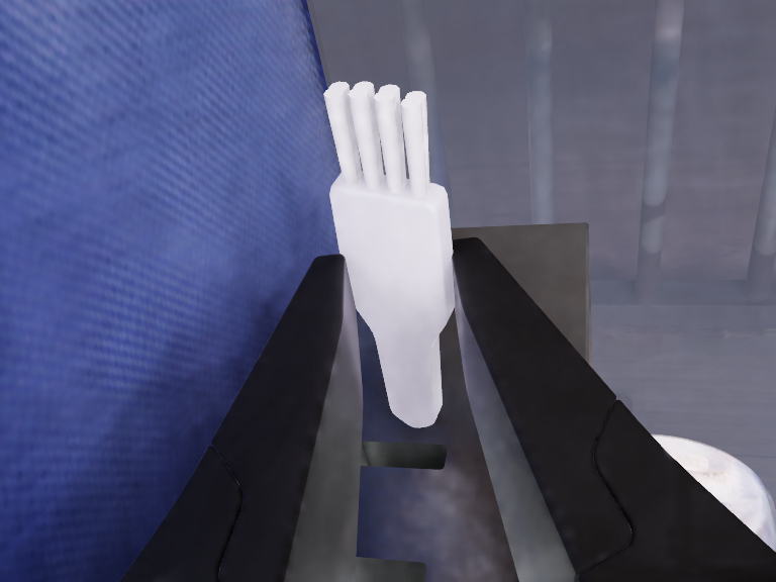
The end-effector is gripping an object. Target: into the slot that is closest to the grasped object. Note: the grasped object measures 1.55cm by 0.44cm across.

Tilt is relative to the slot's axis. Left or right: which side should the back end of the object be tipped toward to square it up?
Left

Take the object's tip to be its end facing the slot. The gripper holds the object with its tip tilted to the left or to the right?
The tip is tilted to the left.

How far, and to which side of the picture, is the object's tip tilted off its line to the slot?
4° to the left

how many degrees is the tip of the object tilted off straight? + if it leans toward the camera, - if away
-7°

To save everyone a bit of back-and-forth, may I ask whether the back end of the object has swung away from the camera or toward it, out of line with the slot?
Toward

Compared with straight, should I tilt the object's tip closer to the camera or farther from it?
Closer to the camera.

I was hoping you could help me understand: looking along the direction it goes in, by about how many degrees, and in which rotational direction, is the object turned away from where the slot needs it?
12° clockwise

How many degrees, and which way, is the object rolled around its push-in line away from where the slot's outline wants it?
12° clockwise.

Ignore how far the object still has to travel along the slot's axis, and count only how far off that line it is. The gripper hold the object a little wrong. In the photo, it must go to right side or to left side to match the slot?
Left side

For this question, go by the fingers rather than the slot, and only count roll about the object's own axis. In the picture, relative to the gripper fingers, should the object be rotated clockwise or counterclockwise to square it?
It should be rotated counterclockwise.
